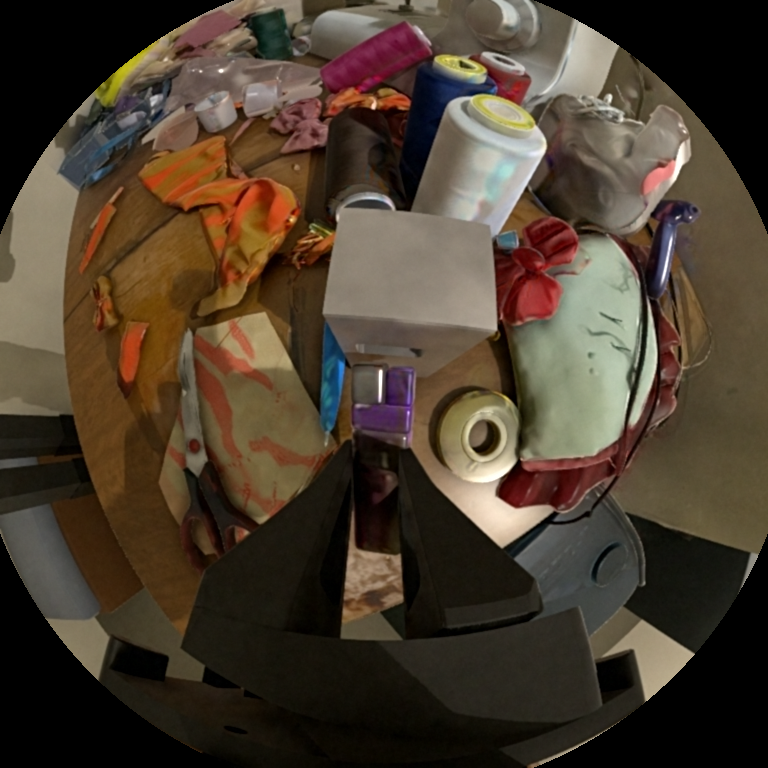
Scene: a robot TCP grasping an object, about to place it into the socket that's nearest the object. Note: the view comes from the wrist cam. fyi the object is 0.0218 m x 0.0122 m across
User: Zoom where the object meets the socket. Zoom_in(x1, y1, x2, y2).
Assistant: zoom_in(230, 240, 540, 550)
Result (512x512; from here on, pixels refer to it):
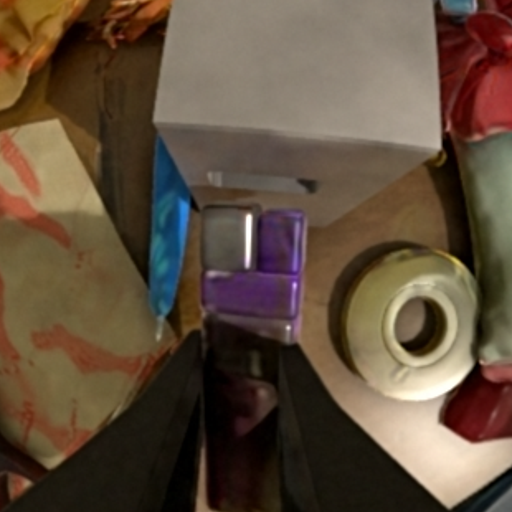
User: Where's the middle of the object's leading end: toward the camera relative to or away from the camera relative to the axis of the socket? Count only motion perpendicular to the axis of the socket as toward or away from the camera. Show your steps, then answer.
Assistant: Leading end at (253, 204), socket at (264, 183)
Gap along the axis ≈ 5.8 mm
Pushed straight in, it lands at (255, 177)
Its miss has a component of 5.3 px toward the camera
Scale that way ≈ 0.98 px/mm
Offset = 5.3 / 0.98 = 5.4 mm
Answer: Toward
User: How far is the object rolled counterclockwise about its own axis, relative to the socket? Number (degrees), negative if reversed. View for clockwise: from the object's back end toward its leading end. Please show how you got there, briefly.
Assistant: Across its leading end, its midline runs from (206, 202) to (302, 206)
Matched to the socket, that would run from (204, 202) to (302, 205)
So it's rolled about 12° counterclockwise
Answer: 12
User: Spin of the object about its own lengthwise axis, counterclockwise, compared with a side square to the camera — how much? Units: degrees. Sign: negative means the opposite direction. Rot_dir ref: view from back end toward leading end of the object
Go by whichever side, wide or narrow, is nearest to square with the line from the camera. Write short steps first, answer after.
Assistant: Across its leading end, its midline runs from (206, 202) to (302, 206)
Square to the camera, that would run from (204, 202) to (302, 205)
So it's rolled about 11° counterclockwise
Answer: 11
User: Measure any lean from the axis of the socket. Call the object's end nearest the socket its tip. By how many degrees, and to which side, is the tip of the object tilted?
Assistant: 3° to the left
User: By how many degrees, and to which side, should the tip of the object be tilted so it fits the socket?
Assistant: 3° to the right
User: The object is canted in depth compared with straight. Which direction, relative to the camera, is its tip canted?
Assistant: Toward the camera
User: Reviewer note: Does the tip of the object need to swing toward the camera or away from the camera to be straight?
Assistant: The tip needs to swing 15° away from the camera.
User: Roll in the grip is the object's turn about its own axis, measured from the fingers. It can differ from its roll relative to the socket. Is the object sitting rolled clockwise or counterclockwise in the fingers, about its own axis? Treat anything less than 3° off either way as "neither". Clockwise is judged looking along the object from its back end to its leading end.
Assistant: Counterclockwise
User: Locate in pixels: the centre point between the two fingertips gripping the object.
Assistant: (241, 348)
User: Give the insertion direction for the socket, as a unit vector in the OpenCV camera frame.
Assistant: [0.08, -0.99, 0.10]
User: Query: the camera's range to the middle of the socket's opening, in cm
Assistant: 10.7 cm
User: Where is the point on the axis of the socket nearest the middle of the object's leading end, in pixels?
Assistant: (262, 208)
